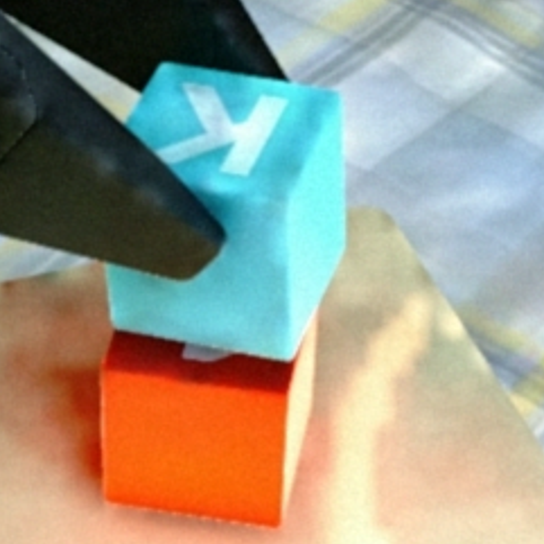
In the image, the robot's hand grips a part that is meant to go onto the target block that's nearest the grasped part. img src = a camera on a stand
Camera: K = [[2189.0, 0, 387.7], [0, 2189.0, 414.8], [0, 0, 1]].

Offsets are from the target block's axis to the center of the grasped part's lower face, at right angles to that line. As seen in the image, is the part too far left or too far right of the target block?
Too far right

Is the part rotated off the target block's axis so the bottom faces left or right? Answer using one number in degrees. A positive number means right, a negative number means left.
4.2

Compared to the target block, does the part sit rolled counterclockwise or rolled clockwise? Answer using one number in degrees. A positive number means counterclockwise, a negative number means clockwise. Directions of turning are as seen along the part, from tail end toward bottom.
-8.0

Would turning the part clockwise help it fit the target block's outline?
No.

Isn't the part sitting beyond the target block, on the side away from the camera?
Yes

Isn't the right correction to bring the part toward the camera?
Yes

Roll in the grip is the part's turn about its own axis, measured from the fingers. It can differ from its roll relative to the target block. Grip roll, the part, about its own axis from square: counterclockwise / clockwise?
Counterclockwise

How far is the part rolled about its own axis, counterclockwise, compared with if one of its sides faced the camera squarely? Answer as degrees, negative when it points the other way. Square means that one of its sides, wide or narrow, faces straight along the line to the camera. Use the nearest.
-21.2
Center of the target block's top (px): [212, 318]
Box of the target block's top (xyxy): [98, 245, 320, 396]
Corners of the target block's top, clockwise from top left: [140, 245], [320, 271], [289, 396], [98, 368]
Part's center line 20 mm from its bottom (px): [224, 185]
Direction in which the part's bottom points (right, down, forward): [0.00, 0.73, 0.69]
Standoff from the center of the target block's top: 4 mm
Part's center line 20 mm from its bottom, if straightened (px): [234, 186]
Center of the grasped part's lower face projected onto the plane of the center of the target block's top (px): [230, 306]
